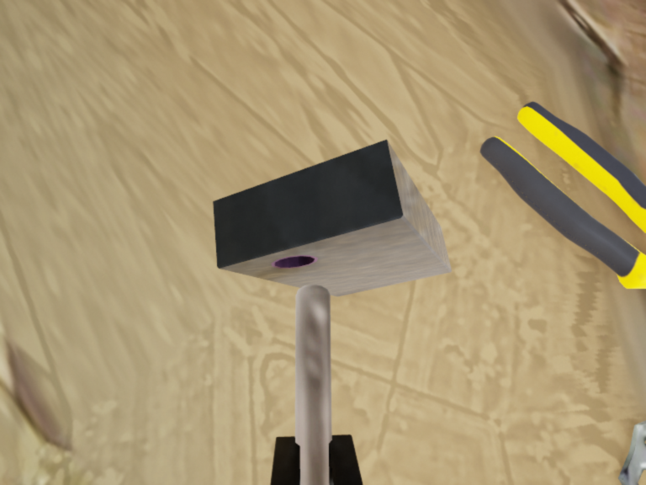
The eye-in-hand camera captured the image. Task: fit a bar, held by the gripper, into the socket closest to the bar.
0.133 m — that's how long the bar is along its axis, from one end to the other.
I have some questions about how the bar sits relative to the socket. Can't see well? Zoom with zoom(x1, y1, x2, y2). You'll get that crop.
zoom(200, 170, 420, 390)
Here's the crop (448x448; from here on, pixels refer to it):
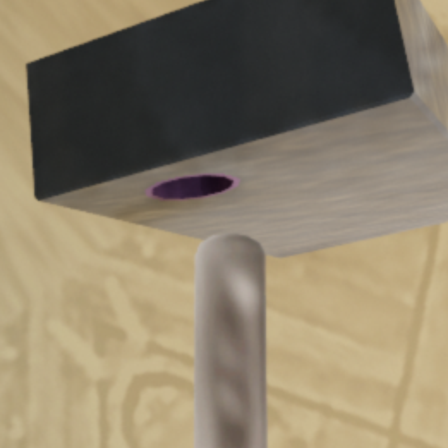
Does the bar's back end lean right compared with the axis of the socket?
No
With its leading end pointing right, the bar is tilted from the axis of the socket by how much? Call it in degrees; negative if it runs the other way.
7
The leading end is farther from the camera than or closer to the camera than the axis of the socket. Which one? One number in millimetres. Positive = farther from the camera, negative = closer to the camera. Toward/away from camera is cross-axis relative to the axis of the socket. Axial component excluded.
2
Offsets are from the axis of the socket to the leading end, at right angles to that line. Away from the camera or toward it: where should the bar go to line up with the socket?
Toward it
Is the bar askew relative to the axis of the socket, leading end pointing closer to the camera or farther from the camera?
Closer
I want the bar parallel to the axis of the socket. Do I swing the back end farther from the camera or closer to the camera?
Closer
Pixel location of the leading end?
(229, 233)
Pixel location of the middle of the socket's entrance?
(192, 187)
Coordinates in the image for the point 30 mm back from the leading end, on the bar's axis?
(231, 415)
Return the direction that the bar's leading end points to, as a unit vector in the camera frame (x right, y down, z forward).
[-0.02, -0.98, 0.19]
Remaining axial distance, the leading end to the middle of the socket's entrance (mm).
8 mm
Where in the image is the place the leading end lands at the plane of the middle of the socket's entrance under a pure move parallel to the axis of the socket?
(222, 186)
